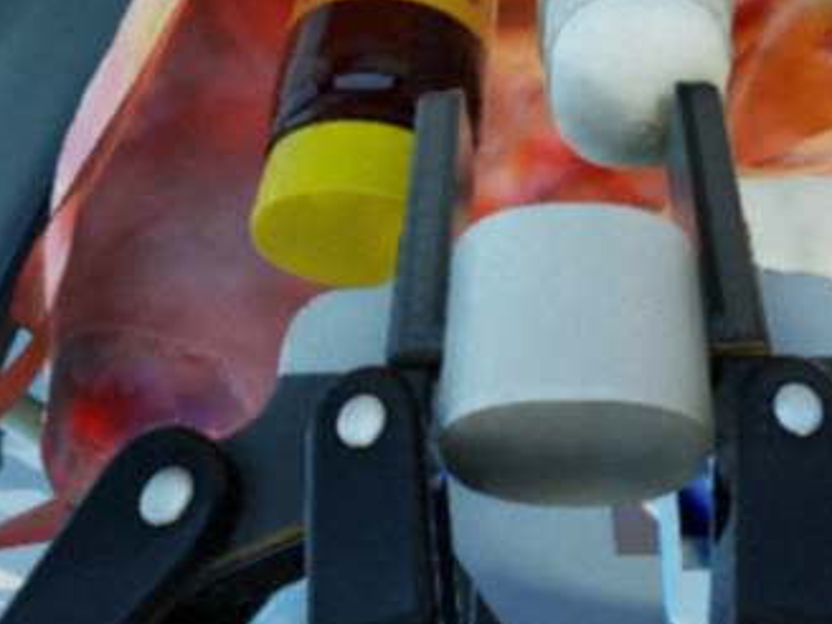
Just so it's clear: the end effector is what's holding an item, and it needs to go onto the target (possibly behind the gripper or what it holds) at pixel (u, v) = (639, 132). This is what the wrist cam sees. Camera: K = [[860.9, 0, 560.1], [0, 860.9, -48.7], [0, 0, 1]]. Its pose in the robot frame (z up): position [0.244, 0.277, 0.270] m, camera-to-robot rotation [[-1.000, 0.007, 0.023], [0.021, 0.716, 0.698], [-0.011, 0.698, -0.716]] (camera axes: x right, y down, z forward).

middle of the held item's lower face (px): (574, 284)
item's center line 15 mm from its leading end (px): (574, 408)
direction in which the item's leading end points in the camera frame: [0.00, -0.71, 0.70]
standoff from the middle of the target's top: 22.1 mm
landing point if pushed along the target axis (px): (574, 141)
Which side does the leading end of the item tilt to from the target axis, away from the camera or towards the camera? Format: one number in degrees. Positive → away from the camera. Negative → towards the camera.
-1
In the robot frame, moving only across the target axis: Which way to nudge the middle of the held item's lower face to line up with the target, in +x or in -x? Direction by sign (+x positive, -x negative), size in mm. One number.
-9.8
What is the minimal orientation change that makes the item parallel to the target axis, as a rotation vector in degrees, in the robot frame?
[1, 0, 0]
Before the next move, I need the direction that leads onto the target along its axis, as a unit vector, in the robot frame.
[0.00, 0.00, -1.00]
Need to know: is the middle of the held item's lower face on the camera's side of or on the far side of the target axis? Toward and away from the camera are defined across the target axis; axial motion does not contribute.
far side
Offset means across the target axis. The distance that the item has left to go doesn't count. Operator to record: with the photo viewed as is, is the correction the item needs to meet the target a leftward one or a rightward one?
Rightward
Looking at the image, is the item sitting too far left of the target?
Yes
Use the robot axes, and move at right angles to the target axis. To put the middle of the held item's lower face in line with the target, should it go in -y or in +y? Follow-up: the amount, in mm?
2.2 mm -y
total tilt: 1°
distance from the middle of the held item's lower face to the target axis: 10.0 mm
